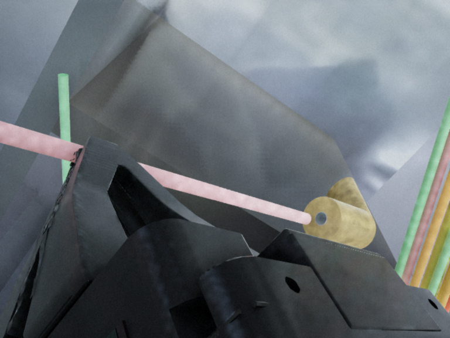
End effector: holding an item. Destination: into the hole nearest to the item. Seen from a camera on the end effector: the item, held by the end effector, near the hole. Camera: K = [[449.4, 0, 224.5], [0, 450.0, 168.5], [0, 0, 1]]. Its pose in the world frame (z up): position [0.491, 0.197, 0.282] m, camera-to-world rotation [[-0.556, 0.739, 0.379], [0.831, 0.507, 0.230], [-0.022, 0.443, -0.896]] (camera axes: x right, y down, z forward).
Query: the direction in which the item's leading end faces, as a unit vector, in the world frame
[0.06, 0.85, -0.53]
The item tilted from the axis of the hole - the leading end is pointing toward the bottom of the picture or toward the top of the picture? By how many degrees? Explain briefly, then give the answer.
Leading end at [306, 218]
50 mm back along its center line: [243, 201]
If it were straight, that would be at [243, 201]
The difference has a component of 0.4 px toward the top of the picture
At about 2.27 px/mm, that's 0.4 / 2.27 = 0.2 mm
Its tail end leans asin(0.2 / 50) = 0° that way
Final answer: 0°
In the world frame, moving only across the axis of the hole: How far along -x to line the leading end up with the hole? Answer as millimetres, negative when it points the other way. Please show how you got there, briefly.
Move toward the bottom of the picture ≈ -2.3 mm, along [0.84, 0.25, 0.48]
Move to the far side ≈ -1.6 mm, along [0.54, -0.47, -0.70]
x: -2.3 × 0.84 + -1.6 × 0.54 = -2.8 mm
Final answer: 2.8
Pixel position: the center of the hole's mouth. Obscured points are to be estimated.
[321, 218]
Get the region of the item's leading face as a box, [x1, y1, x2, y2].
[301, 213, 311, 224]
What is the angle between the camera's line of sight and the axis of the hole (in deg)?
33°
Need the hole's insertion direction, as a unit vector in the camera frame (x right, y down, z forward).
[0.68, 0.23, 0.69]
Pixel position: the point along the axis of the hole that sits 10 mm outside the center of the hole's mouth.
[310, 215]
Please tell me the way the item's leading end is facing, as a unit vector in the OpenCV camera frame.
[0.68, 0.24, 0.69]
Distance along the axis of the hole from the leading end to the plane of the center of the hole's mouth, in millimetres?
10.6 mm
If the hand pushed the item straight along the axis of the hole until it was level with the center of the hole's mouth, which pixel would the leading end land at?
[317, 222]
